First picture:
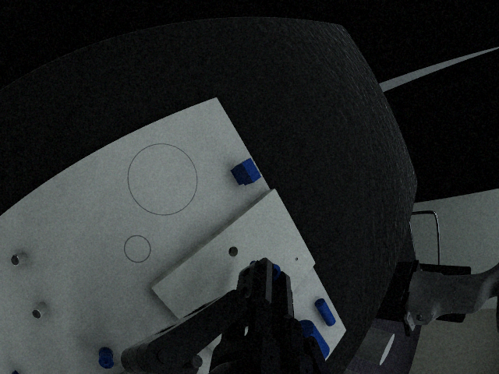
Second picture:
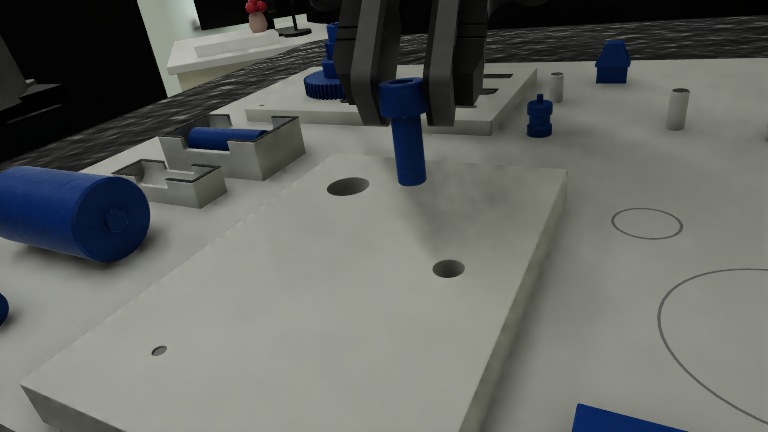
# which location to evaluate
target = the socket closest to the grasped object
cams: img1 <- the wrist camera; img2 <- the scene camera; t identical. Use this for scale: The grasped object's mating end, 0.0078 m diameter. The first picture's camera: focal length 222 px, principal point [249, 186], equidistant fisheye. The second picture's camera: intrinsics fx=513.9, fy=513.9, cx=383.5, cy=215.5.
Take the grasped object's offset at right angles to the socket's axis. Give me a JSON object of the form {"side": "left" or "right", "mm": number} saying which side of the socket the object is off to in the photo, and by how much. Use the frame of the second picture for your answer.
{"side": "left", "mm": 7.8}
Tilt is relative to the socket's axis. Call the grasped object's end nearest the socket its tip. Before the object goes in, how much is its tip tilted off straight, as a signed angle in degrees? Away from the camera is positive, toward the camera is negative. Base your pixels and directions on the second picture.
-5°
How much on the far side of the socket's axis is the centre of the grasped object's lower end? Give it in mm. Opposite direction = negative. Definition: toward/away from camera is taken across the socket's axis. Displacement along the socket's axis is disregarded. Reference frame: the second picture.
6.0
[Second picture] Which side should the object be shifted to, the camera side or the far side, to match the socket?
The camera side, 6.0 mm.
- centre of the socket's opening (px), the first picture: [233, 251]
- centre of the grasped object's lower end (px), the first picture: [253, 265]
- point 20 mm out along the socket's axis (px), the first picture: [245, 253]
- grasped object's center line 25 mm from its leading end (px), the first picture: [272, 272]
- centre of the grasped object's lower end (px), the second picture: [412, 181]
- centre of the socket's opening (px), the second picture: [448, 268]
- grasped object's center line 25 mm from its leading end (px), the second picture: [402, 88]
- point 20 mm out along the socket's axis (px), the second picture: [443, 205]
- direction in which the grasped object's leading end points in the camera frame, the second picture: [0.12, 0.92, 0.38]
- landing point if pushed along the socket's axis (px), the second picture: [420, 258]
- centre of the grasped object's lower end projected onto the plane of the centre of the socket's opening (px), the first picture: [237, 261]
